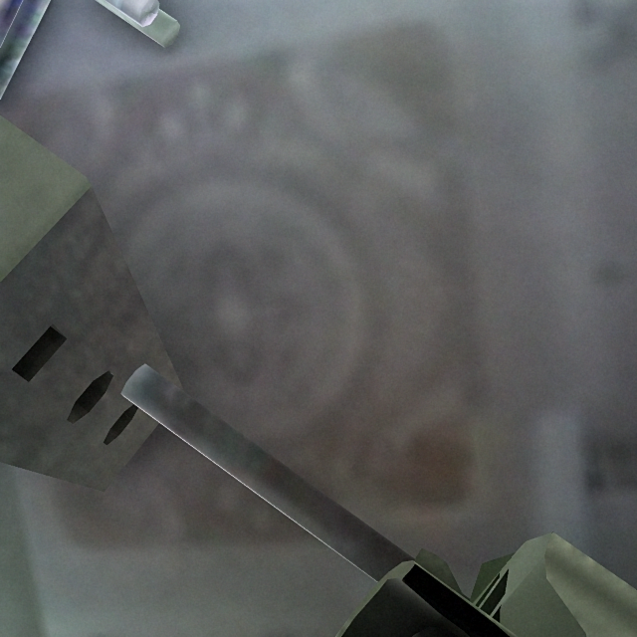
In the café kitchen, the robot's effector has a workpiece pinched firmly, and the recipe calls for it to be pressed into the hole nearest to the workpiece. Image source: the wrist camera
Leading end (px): (134, 379)
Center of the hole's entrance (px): (90, 397)
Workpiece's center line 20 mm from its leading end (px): (270, 479)
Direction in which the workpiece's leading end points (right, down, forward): [-0.82, -0.57, 0.10]
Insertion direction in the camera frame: [-0.81, -0.58, 0.10]
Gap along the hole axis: 4 mm
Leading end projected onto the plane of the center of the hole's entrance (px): (110, 362)
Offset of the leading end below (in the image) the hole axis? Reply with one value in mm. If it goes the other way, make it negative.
-5
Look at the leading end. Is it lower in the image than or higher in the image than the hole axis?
Higher
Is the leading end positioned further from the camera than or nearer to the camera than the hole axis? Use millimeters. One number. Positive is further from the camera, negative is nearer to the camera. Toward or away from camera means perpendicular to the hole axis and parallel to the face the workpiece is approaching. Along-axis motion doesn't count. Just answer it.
-3
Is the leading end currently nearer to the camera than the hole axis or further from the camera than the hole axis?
Nearer
